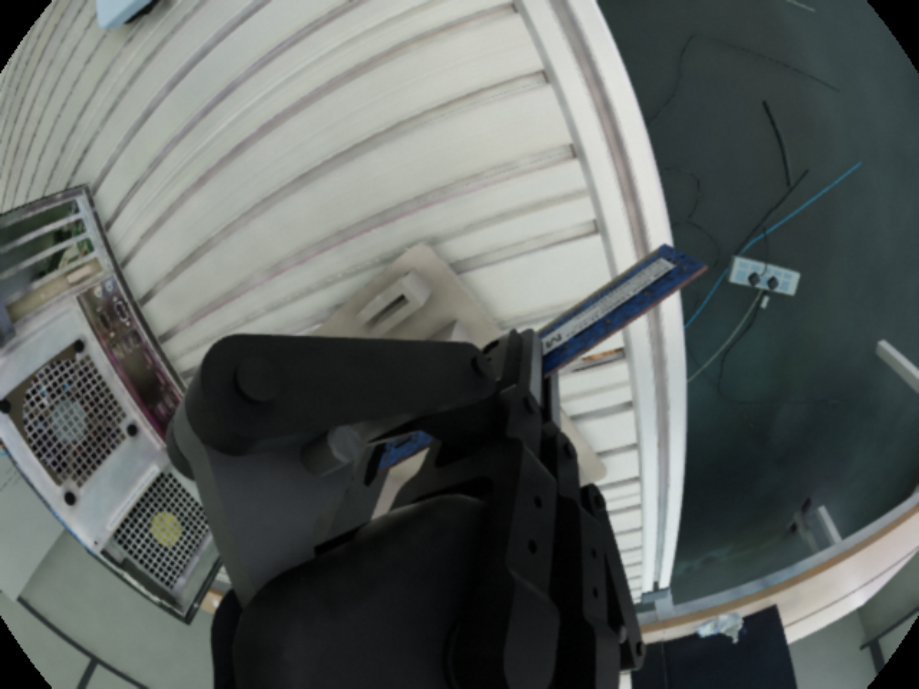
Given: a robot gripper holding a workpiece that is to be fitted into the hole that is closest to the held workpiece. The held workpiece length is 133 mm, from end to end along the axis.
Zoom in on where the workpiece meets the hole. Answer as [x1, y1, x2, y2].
[220, 180, 640, 600]
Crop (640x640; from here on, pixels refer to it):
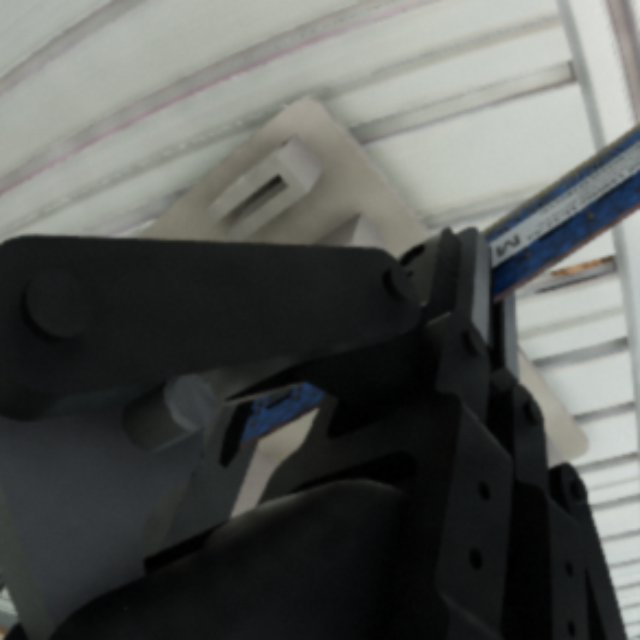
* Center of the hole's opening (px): (239, 424)
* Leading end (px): (253, 408)
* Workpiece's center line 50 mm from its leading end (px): (400, 319)
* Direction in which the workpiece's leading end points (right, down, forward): [-0.77, 0.54, 0.34]
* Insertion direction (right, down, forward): [-0.78, 0.49, 0.40]
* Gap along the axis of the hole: 20 mm
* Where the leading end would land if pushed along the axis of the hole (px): (209, 430)
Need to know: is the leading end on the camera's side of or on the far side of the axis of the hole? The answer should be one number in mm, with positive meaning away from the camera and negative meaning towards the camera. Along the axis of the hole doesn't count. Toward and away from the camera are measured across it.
-13
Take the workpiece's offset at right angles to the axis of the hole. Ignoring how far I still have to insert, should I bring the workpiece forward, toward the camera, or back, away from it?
I should bring it back.
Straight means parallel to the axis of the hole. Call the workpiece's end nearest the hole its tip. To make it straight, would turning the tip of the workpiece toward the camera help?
No
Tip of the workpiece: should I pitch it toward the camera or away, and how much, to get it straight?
Away, 3°
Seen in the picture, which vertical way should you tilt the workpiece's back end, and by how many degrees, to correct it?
Down, 3°
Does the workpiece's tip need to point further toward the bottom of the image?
No
